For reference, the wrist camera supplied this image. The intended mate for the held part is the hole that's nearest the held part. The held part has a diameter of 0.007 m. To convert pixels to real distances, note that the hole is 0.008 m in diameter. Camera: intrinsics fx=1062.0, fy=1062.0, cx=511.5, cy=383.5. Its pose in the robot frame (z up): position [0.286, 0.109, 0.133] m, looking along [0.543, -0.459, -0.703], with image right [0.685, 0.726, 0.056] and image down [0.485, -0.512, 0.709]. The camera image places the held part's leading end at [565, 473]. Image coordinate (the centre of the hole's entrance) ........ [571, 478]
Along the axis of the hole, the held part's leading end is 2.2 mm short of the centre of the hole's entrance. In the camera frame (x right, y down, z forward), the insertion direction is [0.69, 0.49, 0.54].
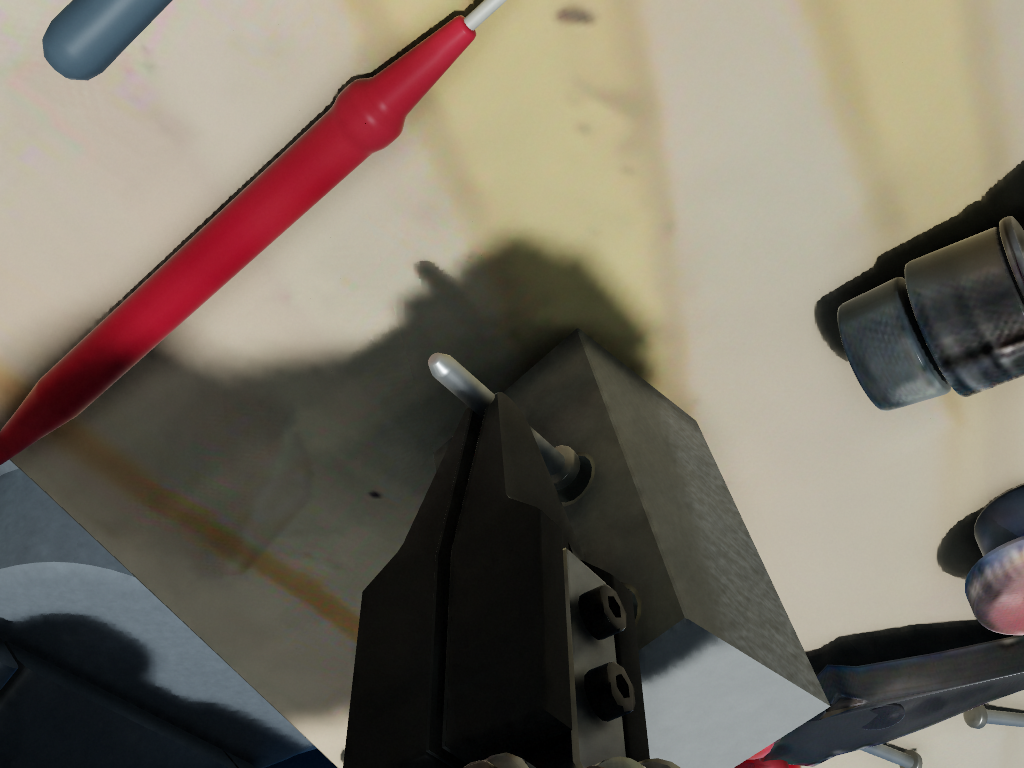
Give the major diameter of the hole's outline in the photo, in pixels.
52

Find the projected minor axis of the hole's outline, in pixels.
32

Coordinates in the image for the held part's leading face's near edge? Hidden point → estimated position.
[578, 482]

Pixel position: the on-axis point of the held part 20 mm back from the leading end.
[486, 404]

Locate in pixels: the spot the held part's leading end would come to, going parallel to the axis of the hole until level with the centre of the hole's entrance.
[574, 479]

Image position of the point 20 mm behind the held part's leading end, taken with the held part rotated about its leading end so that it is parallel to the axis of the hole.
[474, 413]

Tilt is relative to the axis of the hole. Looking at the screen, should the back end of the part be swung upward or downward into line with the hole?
downward

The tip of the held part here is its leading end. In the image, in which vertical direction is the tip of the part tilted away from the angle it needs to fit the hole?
Down

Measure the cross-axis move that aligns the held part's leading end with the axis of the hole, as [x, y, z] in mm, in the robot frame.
[0.0, -0.5, -0.5]

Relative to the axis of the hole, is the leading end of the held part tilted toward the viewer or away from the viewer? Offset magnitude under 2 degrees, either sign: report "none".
away

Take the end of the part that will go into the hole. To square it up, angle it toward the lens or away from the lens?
Toward the lens

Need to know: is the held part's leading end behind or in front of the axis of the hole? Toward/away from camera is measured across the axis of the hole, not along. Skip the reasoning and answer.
in front

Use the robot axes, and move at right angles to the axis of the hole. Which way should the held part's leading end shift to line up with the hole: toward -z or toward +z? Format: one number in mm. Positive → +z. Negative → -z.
-0.5

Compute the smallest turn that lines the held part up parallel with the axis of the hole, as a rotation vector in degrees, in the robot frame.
[0, 0, 7]

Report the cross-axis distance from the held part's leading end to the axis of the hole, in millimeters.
0.7
